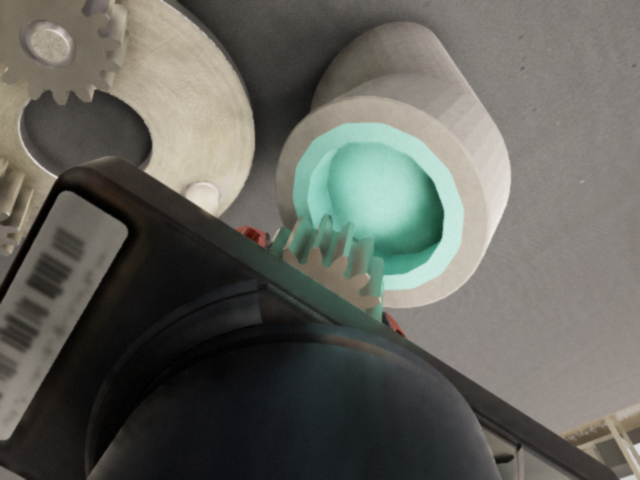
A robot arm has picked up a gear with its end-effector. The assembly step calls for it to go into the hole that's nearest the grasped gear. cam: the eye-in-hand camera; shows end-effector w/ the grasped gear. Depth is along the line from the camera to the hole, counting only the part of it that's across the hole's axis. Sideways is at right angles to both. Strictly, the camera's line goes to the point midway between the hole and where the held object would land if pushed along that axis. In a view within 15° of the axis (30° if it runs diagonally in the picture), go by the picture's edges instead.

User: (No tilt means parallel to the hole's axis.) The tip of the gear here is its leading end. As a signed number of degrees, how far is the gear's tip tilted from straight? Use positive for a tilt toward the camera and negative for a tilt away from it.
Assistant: -16°

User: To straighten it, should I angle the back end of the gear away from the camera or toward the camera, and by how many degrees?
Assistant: Away from the camera, 16 degrees

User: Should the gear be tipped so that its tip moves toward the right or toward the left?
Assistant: Its tip should move toward the right.

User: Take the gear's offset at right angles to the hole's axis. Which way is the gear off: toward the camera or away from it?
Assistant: Away from the camera, 25 mm.

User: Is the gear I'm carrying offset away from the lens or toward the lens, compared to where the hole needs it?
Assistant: It's offset away from the lens.
